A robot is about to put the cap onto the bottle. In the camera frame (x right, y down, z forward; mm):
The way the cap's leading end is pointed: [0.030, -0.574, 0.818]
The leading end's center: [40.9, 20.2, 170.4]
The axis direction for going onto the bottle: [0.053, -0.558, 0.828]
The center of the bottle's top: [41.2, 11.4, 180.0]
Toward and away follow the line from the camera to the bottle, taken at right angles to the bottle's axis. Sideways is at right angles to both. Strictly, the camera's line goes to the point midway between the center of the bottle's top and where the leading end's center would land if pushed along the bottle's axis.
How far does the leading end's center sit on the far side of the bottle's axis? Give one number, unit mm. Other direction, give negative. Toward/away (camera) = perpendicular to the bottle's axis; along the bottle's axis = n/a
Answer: +2.0
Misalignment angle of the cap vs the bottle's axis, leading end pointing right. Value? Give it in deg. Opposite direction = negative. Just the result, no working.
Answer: -1
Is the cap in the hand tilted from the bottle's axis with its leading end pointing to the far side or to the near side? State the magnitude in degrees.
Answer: Near side, 1 degree
